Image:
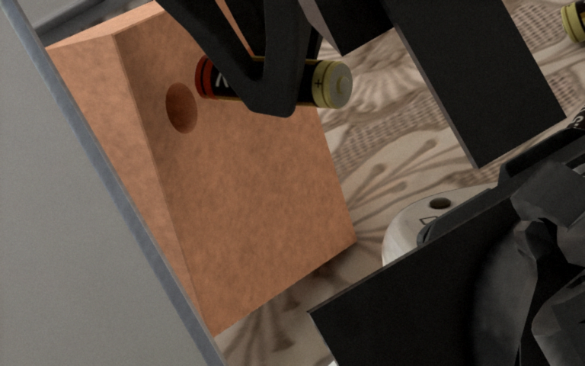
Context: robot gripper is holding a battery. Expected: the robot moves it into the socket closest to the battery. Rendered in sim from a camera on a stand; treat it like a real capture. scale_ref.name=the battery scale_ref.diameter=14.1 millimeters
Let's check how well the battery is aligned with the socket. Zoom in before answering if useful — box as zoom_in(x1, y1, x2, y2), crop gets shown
zoom_in(100, 0, 360, 260)
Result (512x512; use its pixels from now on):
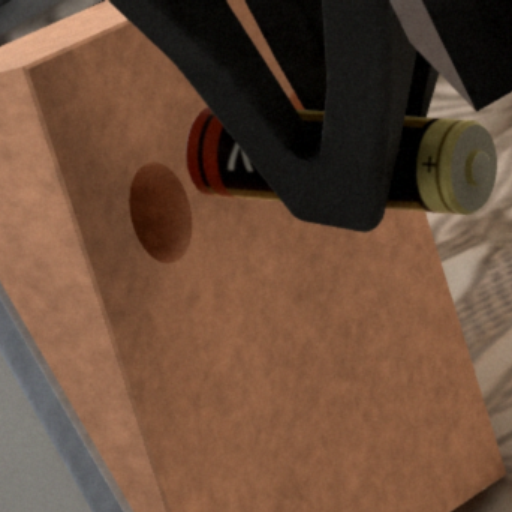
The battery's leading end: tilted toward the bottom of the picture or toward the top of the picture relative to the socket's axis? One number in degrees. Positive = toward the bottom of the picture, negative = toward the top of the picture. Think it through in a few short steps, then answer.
Leading end at [208, 150]
50 mm back along its center line: [480, 168]
If it were straight, that would be at [474, 88]
The difference has a component of 79.3 px toward the bottom of the picture
At about 6.71 px/mm, that's 79.3 / 6.71 = 11.8 mm
Its rear end leans asin(11.8 / 50) = 14° that way, so its leading end points toward the top of the picture
Answer: -14
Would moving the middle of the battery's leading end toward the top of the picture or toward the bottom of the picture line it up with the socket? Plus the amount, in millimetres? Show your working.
Leading end at [208, 150], socket at [161, 212]
Gap along the axis ≈ 11.4 mm
Pushed straight in, it lands at [150, 163]
Its miss has a component of 50.3 px toward the top of the picture
Scale that way ≈ 6.4 px/mm
Offset = 50.3 / 6.4 = 7.9 mm
Answer: down, 7.9 mm
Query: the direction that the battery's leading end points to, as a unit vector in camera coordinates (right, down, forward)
[-0.83, -0.08, 0.54]
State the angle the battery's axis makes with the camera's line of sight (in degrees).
55°
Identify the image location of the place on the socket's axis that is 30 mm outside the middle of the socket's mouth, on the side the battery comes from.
[315, 178]
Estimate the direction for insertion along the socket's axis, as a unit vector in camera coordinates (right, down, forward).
[-0.82, 0.16, 0.56]
